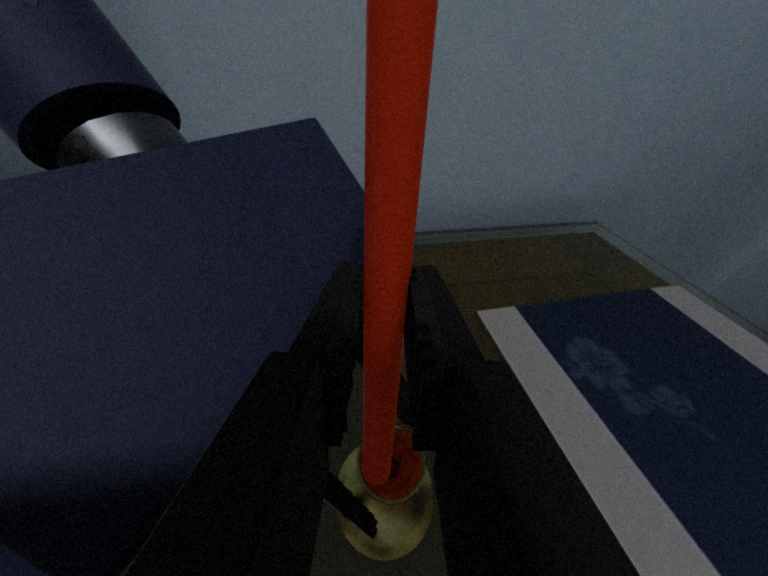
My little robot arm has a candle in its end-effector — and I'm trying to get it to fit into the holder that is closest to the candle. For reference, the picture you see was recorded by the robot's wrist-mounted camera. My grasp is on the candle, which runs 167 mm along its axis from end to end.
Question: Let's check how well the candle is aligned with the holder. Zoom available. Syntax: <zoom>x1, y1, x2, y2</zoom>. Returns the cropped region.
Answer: <zoom>280, 366, 490, 576</zoom>
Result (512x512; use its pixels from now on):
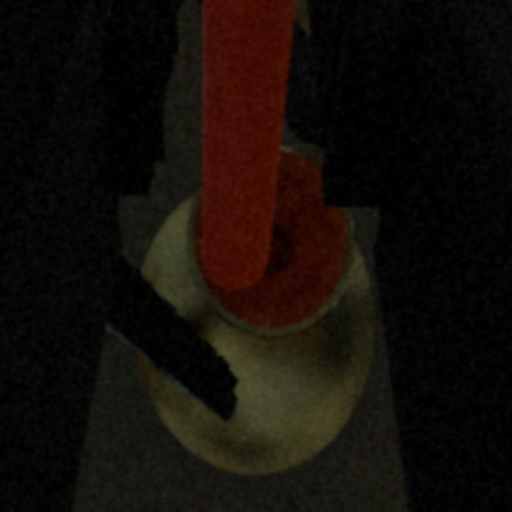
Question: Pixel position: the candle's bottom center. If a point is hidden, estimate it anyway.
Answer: (235, 253)
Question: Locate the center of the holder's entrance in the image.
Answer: (270, 230)
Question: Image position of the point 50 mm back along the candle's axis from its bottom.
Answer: (245, 64)
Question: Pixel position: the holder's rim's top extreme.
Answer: (269, 152)
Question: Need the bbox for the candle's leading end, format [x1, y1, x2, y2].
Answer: [201, 218, 269, 293]
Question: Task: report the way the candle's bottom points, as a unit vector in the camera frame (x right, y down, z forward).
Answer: [-0.04, 0.85, 0.52]
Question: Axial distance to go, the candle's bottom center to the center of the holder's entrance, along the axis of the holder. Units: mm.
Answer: 24.4 mm
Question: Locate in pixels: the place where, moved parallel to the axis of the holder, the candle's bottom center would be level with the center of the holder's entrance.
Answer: (231, 288)
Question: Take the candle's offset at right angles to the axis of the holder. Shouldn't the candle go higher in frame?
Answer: Yes
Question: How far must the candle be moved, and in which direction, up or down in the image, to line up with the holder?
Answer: 9.9 mm up
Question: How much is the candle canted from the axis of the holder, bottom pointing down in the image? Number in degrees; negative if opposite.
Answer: 11
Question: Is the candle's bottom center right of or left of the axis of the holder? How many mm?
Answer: left, 7.8 mm
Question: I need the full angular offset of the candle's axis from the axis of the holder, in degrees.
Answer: 11°
